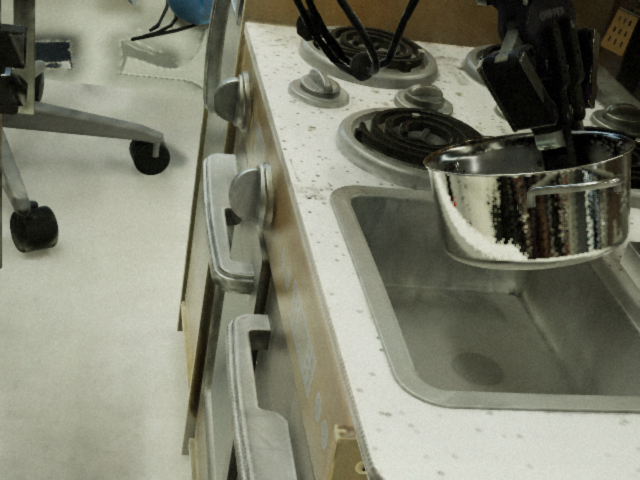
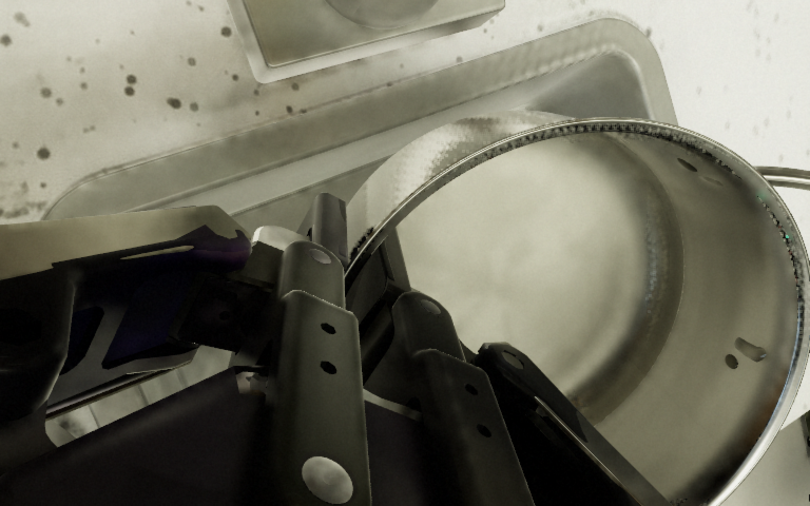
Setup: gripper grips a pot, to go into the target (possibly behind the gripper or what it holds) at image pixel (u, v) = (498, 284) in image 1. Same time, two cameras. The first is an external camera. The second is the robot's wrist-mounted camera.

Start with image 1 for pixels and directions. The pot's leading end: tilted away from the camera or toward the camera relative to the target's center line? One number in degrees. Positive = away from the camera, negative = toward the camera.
-9
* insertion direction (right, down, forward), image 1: [-0.16, 0.86, 0.48]
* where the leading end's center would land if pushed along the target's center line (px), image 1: [522, 285]
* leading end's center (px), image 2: [493, 287]

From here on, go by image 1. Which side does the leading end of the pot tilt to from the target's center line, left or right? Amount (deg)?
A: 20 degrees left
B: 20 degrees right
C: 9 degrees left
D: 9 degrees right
B
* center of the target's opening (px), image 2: [469, 323]
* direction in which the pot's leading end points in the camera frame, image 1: [0.12, 0.96, 0.25]
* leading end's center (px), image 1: [534, 247]
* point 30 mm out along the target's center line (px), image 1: [509, 244]
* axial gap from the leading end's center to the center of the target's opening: 28.8 mm

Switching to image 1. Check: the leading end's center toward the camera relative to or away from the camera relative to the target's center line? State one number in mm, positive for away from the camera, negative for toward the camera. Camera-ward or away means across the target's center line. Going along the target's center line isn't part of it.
+8.4

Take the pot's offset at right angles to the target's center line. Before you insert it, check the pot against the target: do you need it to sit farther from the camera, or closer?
Closer
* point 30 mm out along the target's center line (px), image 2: [512, 334]
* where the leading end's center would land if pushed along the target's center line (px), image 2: [453, 281]
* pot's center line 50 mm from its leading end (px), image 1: [528, 170]
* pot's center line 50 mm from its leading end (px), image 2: [553, 362]
